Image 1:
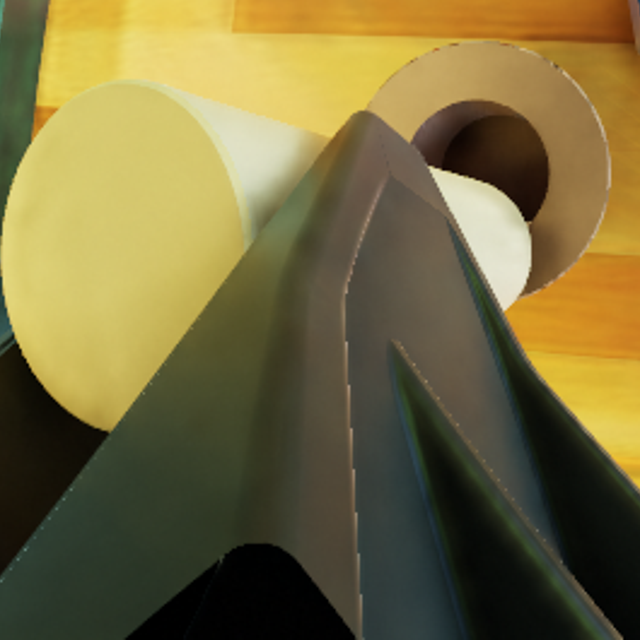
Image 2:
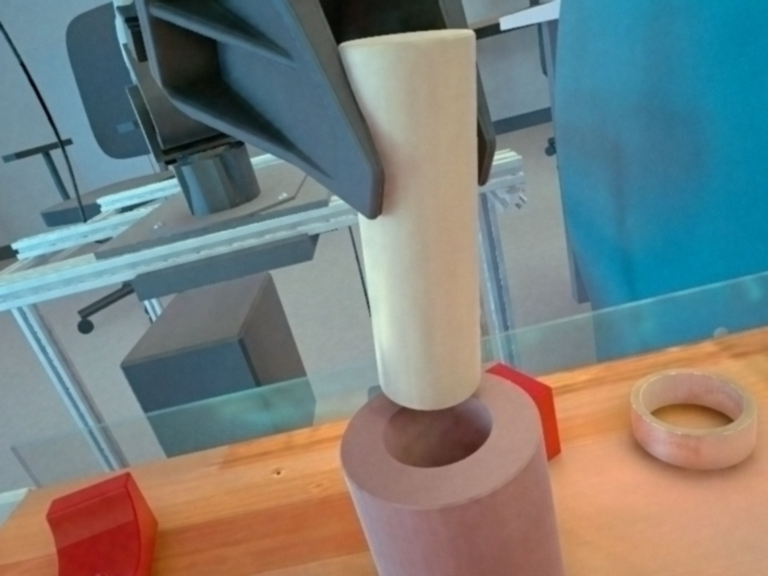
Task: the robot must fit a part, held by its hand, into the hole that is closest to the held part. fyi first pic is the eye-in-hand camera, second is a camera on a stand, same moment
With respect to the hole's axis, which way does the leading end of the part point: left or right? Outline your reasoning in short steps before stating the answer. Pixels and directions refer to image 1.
Leading end at [458, 253]
50 mm back along its center line: [335, 258]
If it were straight, that would be at [384, 300]
The difference has a component of 50.8 px left
At about 7.76 px/mm, that's 50.8 / 7.76 = 6.5 mm
Its rear end leans asin(6.5 / 50) = 7° that way, so its leading end points right
So: right

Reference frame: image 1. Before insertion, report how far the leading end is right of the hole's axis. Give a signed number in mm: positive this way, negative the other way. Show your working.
Leading end at [458, 253], hole at [474, 173]
Gap along the axis ≈ 5.3 mm
Pushed straight in, it lands at [463, 250]
Its miss has a component of 11.8 px left
Scale that way ≈ 4.99 px/mm
Offset = 11.8 / 4.99 = 2.4 mm
So: -2.4

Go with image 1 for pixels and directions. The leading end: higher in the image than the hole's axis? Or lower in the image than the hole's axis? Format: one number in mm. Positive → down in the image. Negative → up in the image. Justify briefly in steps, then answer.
Leading end at [458, 253], hole at [474, 173]
Gap along the axis ≈ 5.3 mm
Pushed straight in, it lands at [463, 250]
Its miss has a component of 76.5 px down in the image
Scale that way ≈ 5.02 px/mm
Offset = 76.5 / 5.02 = 15.2 mm
So: 15.2

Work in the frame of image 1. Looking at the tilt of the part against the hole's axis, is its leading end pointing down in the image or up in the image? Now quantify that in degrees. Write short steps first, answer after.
Leading end at [458, 253]
50 mm back along its center line: [335, 258]
If it were straight, that would be at [384, 300]
The difference has a component of 38.7 px up in the image
At about 7.92 px/mm, that's 38.7 / 7.92 = 4.9 mm
Its rear end leans asin(4.9 / 50) = 6° that way, so its leading end points down in the image
So: down, 6 degrees
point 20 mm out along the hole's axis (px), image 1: [456, 174]
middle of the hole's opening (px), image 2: [436, 427]
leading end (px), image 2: [429, 377]
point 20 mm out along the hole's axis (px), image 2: [420, 363]
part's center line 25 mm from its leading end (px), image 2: [424, 302]
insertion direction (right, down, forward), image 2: [0.24, 0.89, 0.39]
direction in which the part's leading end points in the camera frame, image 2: [0.10, 0.88, 0.47]
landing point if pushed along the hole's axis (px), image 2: [433, 392]

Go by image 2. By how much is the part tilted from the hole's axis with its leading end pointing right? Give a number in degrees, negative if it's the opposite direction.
-8

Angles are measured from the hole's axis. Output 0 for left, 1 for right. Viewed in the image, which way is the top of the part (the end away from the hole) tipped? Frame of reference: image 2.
1

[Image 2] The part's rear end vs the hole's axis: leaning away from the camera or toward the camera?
toward

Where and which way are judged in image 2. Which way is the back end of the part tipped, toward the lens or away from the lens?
Toward the lens
